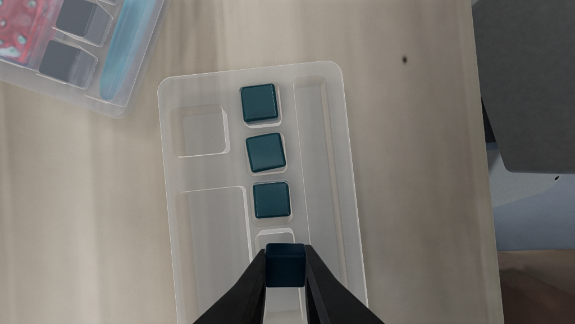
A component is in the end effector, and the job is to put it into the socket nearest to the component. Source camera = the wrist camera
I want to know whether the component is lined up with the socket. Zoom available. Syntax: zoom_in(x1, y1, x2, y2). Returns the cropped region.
zoom_in(200, 194, 330, 324)
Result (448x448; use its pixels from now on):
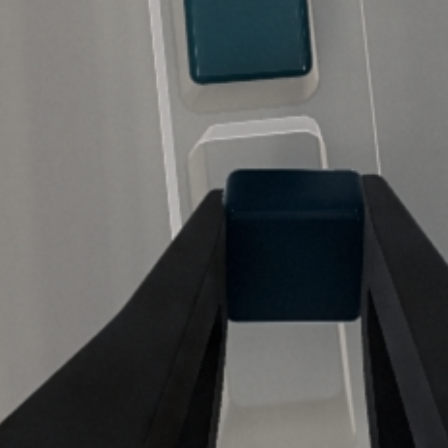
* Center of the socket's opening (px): [261, 210]
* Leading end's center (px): [293, 220]
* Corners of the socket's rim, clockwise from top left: [184, 143], [324, 129], [339, 277], [198, 291]
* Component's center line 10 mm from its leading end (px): [294, 272]
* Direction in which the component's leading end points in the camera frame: [-0.02, -0.28, 0.96]
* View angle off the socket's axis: 23°
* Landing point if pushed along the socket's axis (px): [294, 208]
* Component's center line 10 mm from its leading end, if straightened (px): [292, 251]

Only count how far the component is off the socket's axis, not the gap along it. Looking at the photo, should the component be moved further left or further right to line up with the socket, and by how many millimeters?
Further left, 5 mm

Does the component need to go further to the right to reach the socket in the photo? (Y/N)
N

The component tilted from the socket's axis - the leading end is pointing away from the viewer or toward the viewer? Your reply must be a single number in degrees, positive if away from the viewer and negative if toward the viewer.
-18

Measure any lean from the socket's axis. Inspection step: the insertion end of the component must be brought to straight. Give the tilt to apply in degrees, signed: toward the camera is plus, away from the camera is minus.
-18°

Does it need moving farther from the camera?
Yes.

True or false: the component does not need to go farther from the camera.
False

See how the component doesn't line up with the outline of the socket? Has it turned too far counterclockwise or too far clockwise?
clockwise

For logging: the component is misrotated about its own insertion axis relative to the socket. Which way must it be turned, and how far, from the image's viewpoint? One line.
counterclockwise 7 degrees

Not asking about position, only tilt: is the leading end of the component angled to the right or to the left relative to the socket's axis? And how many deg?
3° left

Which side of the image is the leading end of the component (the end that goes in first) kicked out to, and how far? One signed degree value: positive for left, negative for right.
3°

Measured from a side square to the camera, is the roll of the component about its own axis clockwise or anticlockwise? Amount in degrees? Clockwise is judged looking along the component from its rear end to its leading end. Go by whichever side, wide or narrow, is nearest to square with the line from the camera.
2° clockwise
